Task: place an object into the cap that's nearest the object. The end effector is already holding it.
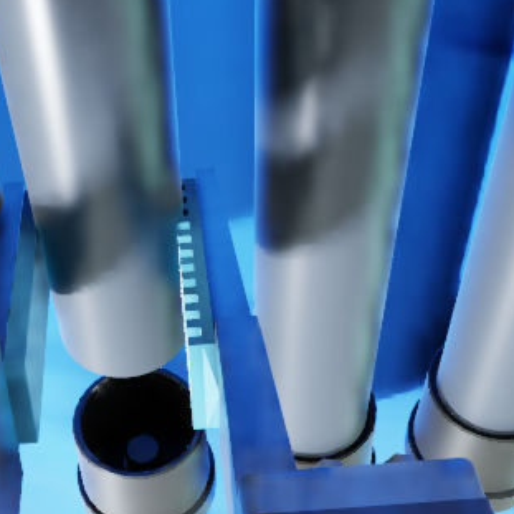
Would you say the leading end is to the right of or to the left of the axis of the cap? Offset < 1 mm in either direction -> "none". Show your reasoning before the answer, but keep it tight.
Leading end at (125, 324), cap at (138, 419)
Gap along the axis ≈ 38.4 mm
Pushed straight in, it lands at (141, 425)
Its miss has a component of 2.0 px to the right
Scale that way ≈ 4.56 px/mm
Offset = 2.0 / 4.56 = 0.4 mm
Final answer: none
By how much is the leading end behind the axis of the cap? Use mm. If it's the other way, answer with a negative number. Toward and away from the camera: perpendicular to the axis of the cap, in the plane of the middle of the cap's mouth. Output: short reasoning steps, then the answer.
Leading end at (125, 324), cap at (138, 419)
Gap along the axis ≈ 38.4 mm
Pushed straight in, it lands at (141, 425)
Its miss has a component of 6.8 px toward the viewer
Scale that way ≈ 3.95 px/mm
Offset = 6.8 / 3.95 = 1.7 mm
Final answer: -1.7
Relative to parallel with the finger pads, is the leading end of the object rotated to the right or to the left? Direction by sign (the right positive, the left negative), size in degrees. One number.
+1
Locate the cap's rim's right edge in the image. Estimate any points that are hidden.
(195, 409)
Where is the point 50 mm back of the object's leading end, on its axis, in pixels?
(98, 139)
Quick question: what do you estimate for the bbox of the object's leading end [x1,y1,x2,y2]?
[60, 272, 190, 379]
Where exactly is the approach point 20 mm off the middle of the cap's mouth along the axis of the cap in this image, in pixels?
(130, 369)
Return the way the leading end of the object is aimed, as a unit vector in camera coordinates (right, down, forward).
[0.06, 0.61, 0.79]
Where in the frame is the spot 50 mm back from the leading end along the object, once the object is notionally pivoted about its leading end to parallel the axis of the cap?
(96, 139)
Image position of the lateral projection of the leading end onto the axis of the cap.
(122, 317)
